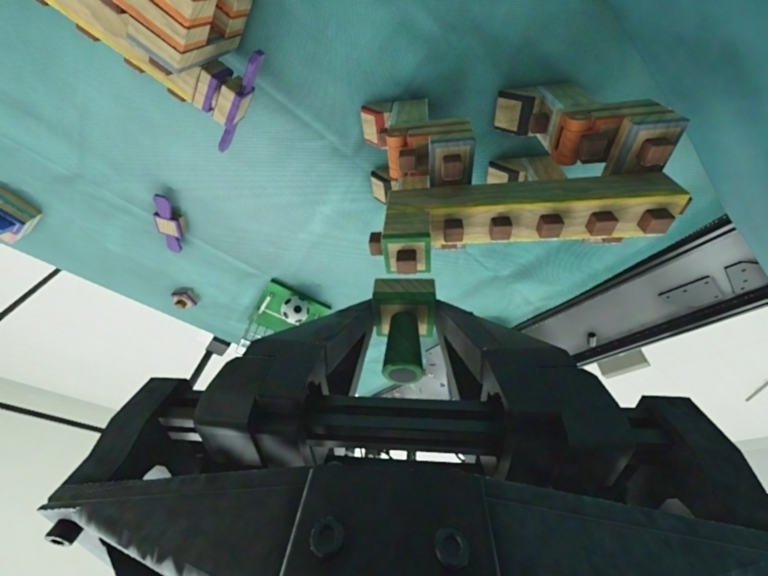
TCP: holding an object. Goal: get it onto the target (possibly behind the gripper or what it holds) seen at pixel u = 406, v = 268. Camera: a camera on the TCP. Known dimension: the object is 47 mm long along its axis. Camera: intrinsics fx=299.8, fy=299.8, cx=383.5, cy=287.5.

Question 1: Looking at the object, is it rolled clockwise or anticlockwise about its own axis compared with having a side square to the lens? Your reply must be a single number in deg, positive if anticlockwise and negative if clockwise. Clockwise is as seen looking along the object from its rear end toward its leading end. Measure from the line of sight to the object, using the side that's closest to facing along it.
1.6
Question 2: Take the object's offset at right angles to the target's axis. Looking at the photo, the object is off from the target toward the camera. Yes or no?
Yes
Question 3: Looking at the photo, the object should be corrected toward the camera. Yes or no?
No
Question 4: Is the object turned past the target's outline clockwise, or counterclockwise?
clockwise
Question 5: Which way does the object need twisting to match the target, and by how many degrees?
Counterclockwise, 3.4°
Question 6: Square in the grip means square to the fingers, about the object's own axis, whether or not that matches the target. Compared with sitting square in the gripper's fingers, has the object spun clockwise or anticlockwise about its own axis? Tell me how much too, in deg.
0.3° anticlockwise
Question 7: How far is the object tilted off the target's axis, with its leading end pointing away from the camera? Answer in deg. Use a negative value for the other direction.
1.1
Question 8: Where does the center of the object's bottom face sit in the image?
[404, 297]
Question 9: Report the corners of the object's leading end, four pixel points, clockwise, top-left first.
[374, 276], [435, 277], [432, 316], [378, 315]
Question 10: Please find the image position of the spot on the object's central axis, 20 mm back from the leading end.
[403, 326]
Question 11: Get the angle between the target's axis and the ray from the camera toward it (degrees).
42.3
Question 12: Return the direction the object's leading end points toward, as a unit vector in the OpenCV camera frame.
[0.07, -0.71, 0.71]
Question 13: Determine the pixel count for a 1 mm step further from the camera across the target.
1.2
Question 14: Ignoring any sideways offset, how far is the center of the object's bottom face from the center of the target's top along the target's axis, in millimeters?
30.8 mm
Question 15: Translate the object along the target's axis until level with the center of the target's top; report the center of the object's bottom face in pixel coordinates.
[406, 261]
